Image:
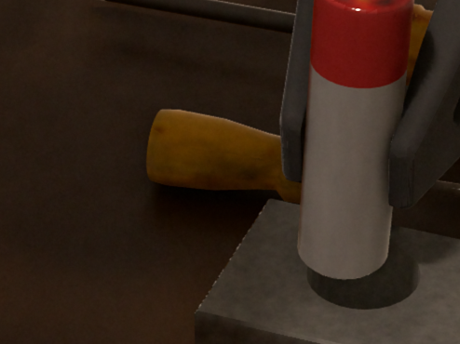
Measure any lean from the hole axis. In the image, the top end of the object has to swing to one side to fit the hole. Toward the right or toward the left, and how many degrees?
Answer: Toward the left, 3°
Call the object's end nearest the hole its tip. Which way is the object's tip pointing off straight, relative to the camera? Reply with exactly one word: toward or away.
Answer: away
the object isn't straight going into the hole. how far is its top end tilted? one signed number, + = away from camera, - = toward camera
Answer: -3°
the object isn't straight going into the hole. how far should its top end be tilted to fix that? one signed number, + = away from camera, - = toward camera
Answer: +3°
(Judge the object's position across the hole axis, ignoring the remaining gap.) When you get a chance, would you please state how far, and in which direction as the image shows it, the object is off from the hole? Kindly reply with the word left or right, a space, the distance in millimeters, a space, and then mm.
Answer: left 3 mm
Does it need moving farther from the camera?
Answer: Yes.
